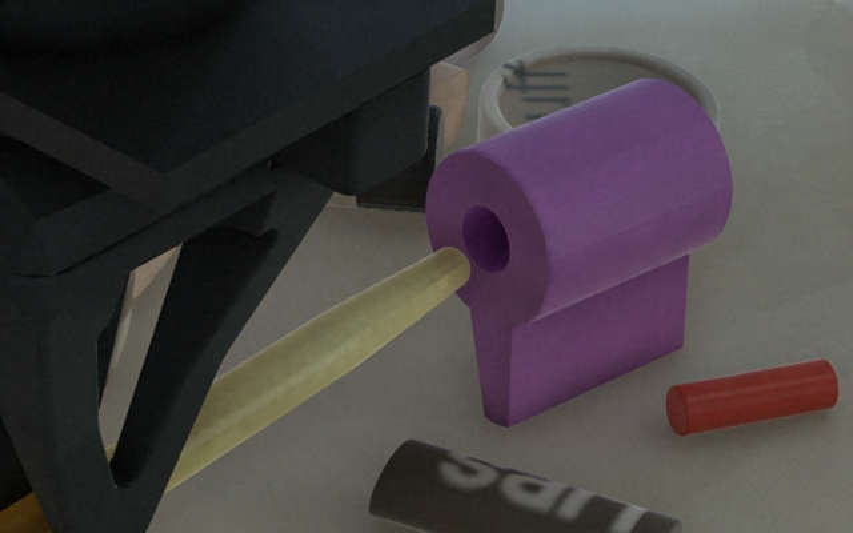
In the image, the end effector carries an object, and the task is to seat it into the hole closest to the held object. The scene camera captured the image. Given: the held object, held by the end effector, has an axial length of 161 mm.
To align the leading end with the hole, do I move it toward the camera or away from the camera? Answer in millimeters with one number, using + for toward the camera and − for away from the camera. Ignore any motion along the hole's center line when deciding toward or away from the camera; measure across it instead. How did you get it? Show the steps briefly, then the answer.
Leading end at (458, 263), hole at (486, 239)
Gap along the axis ≈ 5.5 mm
Pushed straight in, it lands at (481, 253)
Its miss has a component of 9.2 px away from the camera
Scale that way ≈ 3.47 px/mm
Offset = 9.2 / 3.47 = 2.7 mm
Answer: 2.7
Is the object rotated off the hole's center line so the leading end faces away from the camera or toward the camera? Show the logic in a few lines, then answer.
If it were straight, the object would be seen about 54° from end-on
It's seen about 48° from end-on
Its back end leans 54 - 48 = 6° toward the camera, so its leading end points away from the camera
Answer: Away
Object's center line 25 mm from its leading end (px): (365, 325)
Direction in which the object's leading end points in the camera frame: [0.62, -0.41, 0.66]
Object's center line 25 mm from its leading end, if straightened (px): (346, 309)
